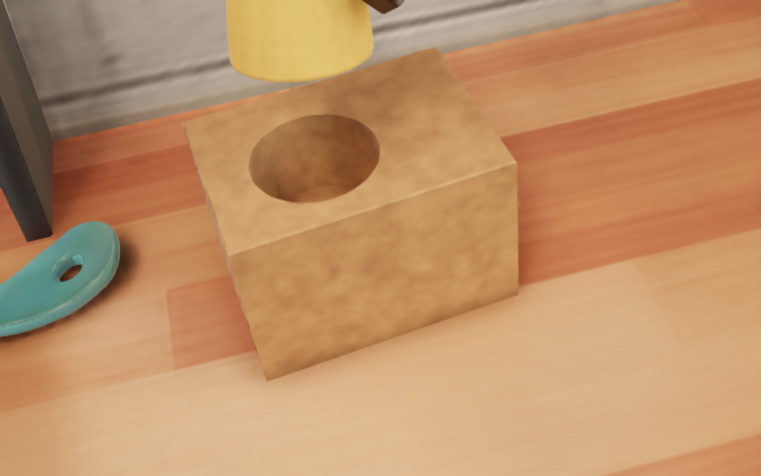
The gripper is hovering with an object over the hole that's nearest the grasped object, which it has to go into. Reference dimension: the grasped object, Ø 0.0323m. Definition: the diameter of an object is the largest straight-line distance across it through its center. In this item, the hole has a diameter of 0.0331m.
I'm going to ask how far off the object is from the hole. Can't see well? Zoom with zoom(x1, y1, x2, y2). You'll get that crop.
zoom(170, 0, 520, 350)
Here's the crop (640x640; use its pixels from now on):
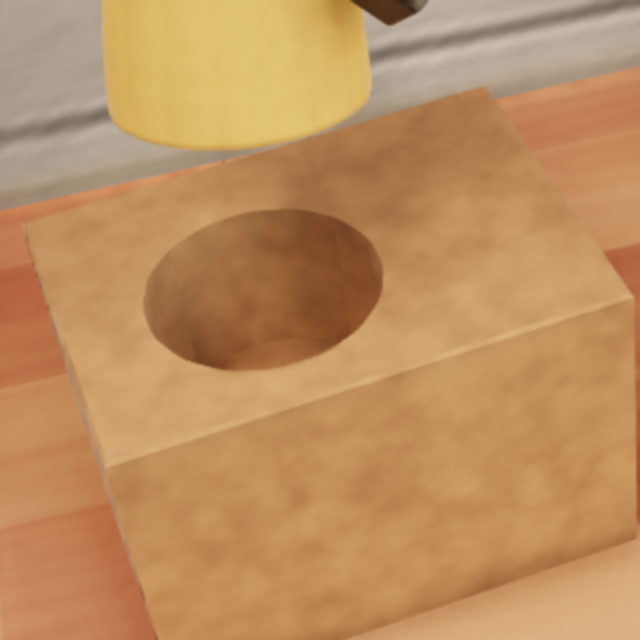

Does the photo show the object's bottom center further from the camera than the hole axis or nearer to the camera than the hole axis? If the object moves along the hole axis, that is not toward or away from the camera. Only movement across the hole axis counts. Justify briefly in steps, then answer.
Bottom at (240, 100), hole at (262, 286)
Gap along the axis ≈ 32.3 mm
Pushed straight in, it lands at (279, 295)
Its miss has a component of 12.3 px nearer to the camera
Scale that way ≈ 4.77 px/mm
Offset = 12.3 / 4.77 = 2.6 mm
Answer: Nearer

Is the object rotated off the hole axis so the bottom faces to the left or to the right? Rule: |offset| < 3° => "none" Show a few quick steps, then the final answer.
Bottom at (240, 100)
10 mm back along its center line: (232, 22)
If it were straight, that would be at (227, 31)
The difference has a component of 6.4 px to the right
At about 8.32 px/mm, that's 6.4 / 8.32 = 0.8 mm
Its tail end leans asin(0.8 / 10) = 5° that way, so its bottom points to the left
Answer: Left

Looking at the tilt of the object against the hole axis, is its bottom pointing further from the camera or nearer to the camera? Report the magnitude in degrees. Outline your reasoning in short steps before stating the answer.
If it were straight, the object would be seen about 55° from end-on
It's seen about 69° from end-on
Its tail end leans 69 - 55 = 14° further from the camera, so its bottom points nearer to the camera
Answer: 14° nearer

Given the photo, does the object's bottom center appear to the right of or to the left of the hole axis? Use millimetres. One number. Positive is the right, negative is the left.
+1.9

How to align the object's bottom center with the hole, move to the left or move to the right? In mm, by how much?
1.9 mm left
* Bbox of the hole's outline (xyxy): [143, 209, 383, 370]
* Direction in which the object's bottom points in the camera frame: [0.07, 0.85, 0.53]
